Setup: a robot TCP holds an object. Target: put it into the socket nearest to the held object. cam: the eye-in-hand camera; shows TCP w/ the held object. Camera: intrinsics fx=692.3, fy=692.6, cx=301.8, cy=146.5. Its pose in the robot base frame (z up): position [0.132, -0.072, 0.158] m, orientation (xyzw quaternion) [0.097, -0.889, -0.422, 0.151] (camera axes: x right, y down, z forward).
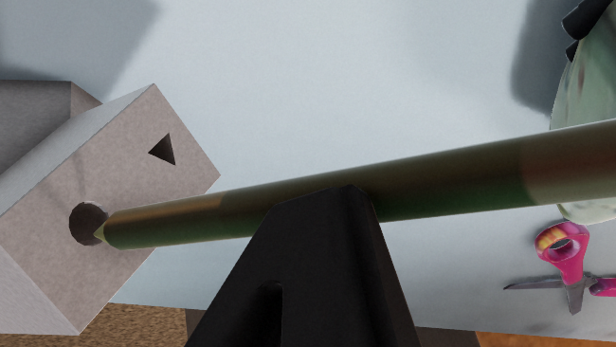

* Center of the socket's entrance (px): [89, 223]
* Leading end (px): [95, 234]
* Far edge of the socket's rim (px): [110, 219]
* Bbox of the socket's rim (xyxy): [68, 200, 110, 245]
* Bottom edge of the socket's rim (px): [93, 246]
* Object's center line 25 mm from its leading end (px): [160, 224]
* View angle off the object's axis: 30 degrees
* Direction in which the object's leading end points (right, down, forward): [-0.72, 0.16, 0.68]
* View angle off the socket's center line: 29 degrees
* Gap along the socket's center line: 3 mm
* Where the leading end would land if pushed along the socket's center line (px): [89, 235]
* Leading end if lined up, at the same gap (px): [95, 222]
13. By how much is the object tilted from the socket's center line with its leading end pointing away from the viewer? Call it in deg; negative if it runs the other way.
-1
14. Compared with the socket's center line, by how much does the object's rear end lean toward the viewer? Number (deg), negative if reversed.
-1
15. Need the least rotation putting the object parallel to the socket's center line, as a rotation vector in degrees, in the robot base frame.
[1, 0, 1]
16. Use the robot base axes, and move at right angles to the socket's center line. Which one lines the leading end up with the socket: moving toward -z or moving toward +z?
-z
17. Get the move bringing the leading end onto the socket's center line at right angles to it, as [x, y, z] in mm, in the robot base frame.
[-0.1, -1.2, -2.4]
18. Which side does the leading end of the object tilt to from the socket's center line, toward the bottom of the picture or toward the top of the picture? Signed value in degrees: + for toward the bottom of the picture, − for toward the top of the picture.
-1
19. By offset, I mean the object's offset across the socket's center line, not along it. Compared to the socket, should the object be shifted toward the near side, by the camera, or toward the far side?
Toward the far side, 1 mm.
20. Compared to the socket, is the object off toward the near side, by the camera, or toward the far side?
Toward the near side, 1 mm.
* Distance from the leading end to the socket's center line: 3 mm
